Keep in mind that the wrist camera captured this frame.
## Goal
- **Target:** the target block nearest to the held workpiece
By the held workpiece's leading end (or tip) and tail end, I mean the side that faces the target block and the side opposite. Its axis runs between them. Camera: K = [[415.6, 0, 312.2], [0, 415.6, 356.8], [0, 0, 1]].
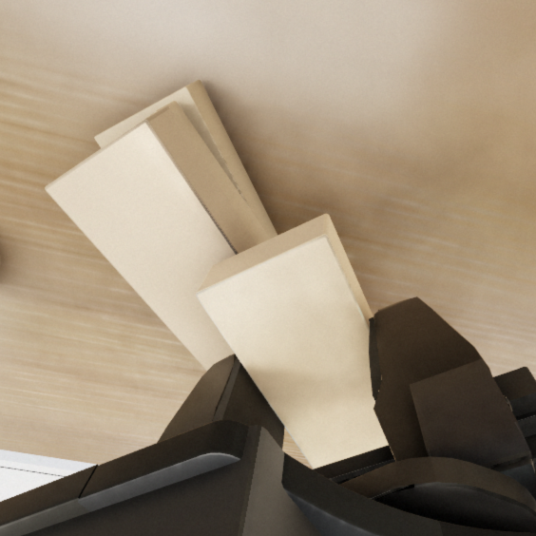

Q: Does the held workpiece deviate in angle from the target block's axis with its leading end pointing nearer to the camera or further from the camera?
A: further
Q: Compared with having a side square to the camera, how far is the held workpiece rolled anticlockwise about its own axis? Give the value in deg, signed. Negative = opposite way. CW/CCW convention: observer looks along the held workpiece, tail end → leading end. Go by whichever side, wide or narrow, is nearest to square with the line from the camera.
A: 26
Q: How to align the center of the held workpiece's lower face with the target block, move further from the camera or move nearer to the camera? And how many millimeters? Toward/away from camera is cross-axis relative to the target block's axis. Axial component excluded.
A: nearer, 5.8 mm
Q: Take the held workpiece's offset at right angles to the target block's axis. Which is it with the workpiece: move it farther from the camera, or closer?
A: Move it closer to the camera, 5.8 mm.
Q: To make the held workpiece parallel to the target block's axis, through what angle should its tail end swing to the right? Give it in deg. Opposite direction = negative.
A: 2
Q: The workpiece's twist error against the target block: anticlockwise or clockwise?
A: The twist error is clockwise.
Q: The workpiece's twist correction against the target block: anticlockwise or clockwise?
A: The twist correction is anticlockwise.
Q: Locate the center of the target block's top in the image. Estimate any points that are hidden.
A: (183, 271)
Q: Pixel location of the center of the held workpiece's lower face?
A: (322, 344)
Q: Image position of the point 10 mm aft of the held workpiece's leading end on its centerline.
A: (321, 366)
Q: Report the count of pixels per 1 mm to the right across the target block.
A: 4.2
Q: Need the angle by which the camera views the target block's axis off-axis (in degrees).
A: 34°
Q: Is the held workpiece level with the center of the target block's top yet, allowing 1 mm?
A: no
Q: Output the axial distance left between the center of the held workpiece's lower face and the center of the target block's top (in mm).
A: 6.0 mm
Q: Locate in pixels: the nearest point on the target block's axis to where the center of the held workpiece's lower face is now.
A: (176, 284)
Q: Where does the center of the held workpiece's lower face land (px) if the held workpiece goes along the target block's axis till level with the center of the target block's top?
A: (322, 330)
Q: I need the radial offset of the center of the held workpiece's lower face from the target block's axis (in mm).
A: 38.4 mm
